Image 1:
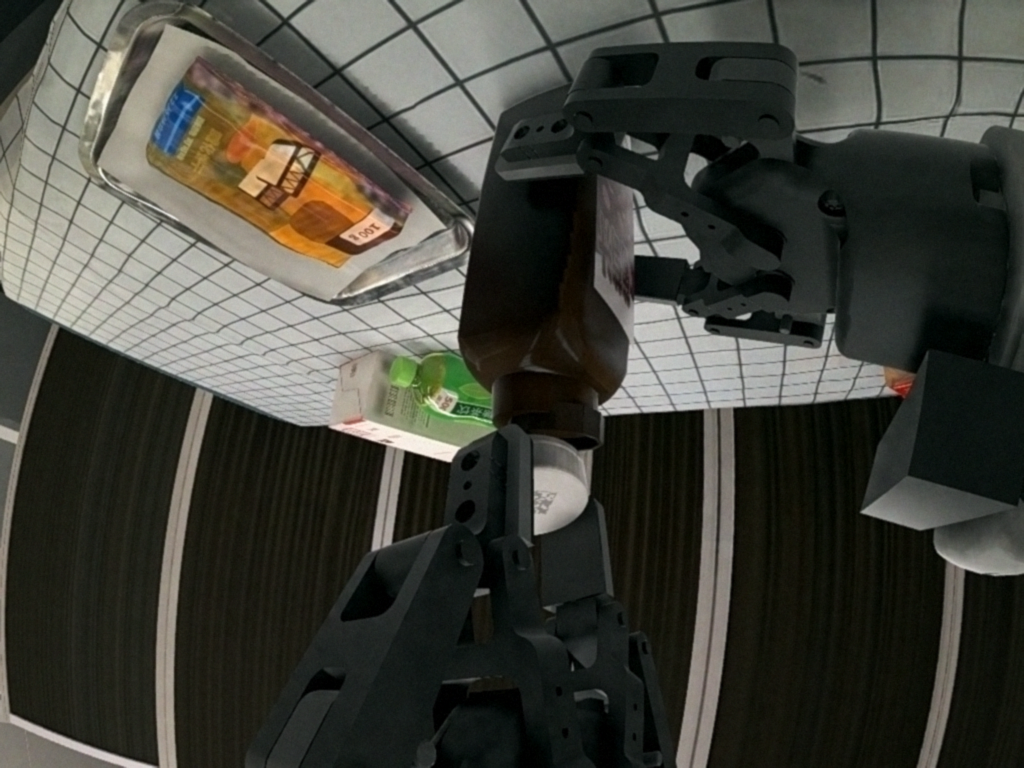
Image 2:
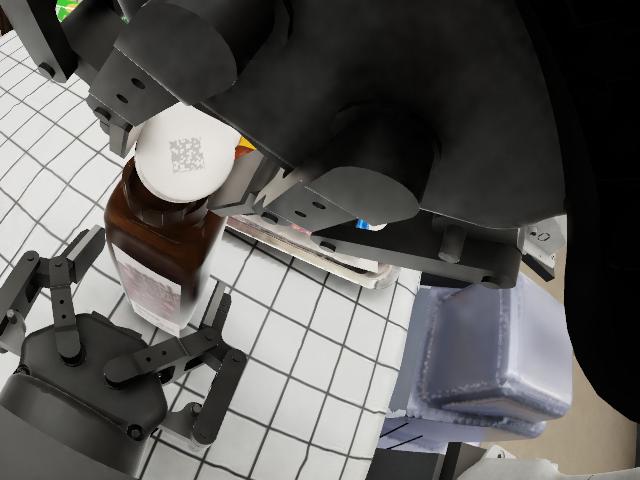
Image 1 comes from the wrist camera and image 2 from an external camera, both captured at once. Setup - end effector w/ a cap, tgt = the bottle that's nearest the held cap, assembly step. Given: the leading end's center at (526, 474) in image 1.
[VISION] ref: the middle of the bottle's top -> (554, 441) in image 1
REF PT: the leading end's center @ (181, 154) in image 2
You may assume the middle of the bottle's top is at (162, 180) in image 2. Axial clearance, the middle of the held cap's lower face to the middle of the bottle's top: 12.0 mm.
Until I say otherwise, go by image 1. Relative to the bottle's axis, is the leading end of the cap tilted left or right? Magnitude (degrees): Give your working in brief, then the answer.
Leading end at (526, 474)
10 mm back along its center line: (528, 498)
If it were straight, that would be at (523, 504)
The difference has a component of 5.1 px right
At about 3.09 px/mm, that's 5.1 / 3.09 = 1.7 mm
Its rear end leans asin(1.7 / 10) = 10° that way, so its leading end points left
Answer: Left, 10°
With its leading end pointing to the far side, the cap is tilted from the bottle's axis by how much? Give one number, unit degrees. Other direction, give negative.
31
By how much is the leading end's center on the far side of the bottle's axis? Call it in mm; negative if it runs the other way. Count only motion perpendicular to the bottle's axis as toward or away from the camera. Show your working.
Image 1: leading end at (526, 474), bottle at (554, 441)
Image 2: leading end at (181, 154), bottle at (162, 180)
Let g be the gap along the axis, d the offset away from image 1's camera, and s the offset to the right in image 1
s ≈ -8.4 mm
In image 1 it looks 11.7 mm out along the axis: 0.98 g + 0.22 d + 0.01 s = 11.7
In image 2 it looks 10.7 mm out along the axis: 0.59 g + 0.7 d - 0.4 s = 10.7
Solving: g = 11.9 mm, d = 0.4 mm
Answer: 0.4
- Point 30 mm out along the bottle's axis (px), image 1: (547, 530)
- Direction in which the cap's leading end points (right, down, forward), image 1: [-0.06, -0.64, 0.77]
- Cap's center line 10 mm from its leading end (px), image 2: (186, 150)
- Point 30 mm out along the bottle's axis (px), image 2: (166, 129)
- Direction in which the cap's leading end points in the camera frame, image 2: [-0.55, -0.09, 0.83]
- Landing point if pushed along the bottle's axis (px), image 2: (179, 172)
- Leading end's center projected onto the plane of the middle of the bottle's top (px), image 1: (529, 439)
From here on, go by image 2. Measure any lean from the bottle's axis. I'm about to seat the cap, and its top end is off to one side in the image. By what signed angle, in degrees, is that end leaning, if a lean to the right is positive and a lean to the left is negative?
7°
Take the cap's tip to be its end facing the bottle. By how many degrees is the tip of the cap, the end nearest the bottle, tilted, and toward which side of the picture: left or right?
7° to the left
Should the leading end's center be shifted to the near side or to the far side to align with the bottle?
Near side
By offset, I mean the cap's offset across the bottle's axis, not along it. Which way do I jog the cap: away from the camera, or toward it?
toward
